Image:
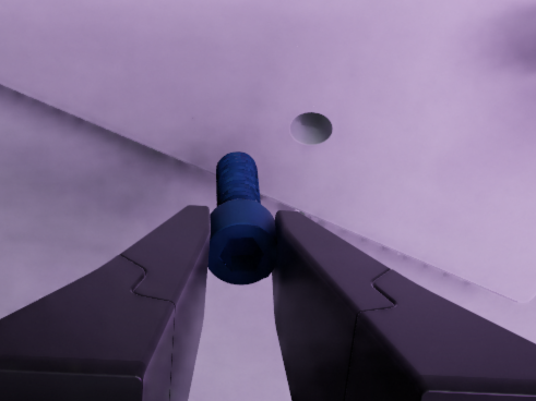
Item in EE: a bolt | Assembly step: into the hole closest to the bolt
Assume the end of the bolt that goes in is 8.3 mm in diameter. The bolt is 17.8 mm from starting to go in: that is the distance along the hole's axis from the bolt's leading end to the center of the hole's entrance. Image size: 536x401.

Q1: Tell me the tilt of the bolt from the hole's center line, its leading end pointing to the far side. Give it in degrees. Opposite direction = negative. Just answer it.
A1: 10.9
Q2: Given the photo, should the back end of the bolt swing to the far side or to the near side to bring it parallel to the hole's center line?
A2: Far side
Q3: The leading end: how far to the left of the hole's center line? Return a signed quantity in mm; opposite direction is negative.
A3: 15.3
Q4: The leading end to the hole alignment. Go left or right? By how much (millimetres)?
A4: Right, 15.3 mm
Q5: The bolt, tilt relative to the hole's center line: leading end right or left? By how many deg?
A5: Left, 5.4°
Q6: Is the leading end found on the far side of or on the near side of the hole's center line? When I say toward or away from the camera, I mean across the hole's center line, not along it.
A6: Near side
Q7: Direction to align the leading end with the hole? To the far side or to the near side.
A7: Far side
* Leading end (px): (236, 169)
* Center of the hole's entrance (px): (311, 129)
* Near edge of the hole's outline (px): (311, 112)
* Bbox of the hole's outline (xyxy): [290, 113, 331, 144]
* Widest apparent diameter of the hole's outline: 41 px
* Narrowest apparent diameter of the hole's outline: 32 px
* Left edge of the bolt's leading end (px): (215, 169)
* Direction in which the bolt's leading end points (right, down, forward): [-0.04, -0.38, 0.92]
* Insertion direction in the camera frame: [0.06, -0.55, 0.84]
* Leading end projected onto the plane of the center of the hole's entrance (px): (240, 113)
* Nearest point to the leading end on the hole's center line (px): (312, 185)
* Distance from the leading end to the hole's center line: 15.7 mm
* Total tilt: 12.1°
